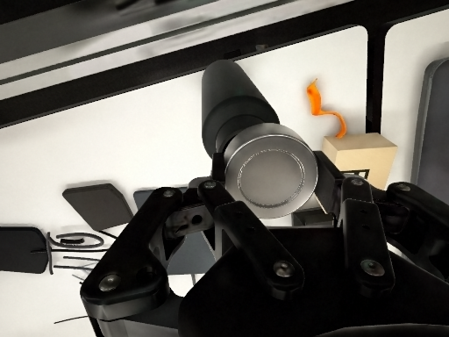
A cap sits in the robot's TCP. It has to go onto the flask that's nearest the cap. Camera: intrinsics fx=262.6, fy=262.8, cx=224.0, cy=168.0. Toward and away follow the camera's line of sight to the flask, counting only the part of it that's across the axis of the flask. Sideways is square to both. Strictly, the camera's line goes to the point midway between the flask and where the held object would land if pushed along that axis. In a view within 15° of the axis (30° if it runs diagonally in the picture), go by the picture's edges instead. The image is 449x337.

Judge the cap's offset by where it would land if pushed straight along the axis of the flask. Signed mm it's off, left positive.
-8.8 mm
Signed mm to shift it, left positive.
8.8 mm
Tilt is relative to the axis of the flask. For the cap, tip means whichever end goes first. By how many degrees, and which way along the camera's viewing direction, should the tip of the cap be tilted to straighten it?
5° toward the camera
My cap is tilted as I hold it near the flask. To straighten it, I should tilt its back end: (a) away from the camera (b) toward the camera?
a
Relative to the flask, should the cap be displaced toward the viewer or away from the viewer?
Away from the viewer
